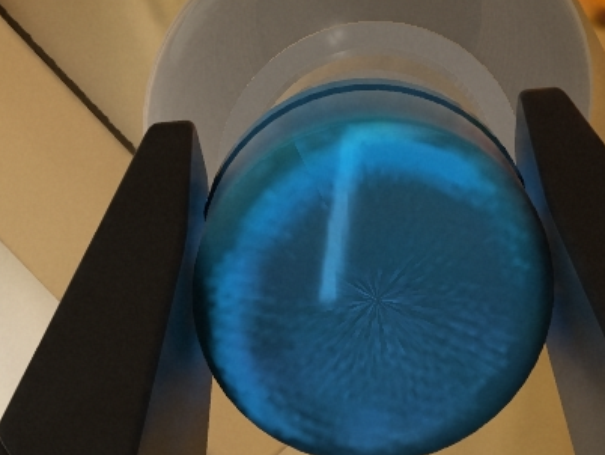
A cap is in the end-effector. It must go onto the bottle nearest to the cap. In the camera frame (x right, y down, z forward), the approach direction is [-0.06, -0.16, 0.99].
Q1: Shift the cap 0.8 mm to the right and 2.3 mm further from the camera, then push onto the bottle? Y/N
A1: No. That move goes the wrong way. Move the cap 0.8 mm to the right and 2.3 mm nearer to the camera. Then push it straight on.
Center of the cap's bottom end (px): (368, 241)
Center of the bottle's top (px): (369, 194)
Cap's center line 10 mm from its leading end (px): (374, 275)
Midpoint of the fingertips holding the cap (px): (341, 137)
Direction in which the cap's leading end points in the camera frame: [-0.07, -0.16, 0.98]
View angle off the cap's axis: 17.9°
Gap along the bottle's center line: 8.0 mm
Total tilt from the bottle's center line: 0.4°
